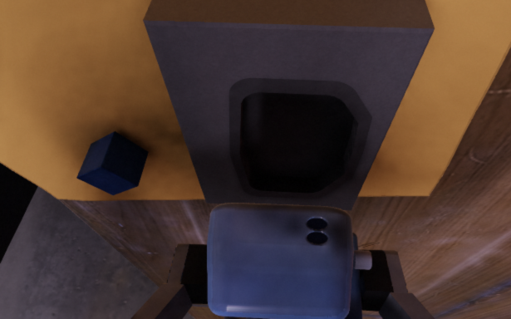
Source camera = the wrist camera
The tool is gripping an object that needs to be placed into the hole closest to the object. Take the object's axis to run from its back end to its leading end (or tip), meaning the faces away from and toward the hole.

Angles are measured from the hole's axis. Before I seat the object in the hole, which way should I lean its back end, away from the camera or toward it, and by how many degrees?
Toward the camera, by 11 degrees.

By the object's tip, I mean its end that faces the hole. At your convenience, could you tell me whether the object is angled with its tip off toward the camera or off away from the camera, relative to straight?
Toward

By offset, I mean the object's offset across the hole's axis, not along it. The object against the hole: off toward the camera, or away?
toward the camera

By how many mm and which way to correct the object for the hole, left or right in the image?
3.1 mm right

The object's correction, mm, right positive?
3.1 mm
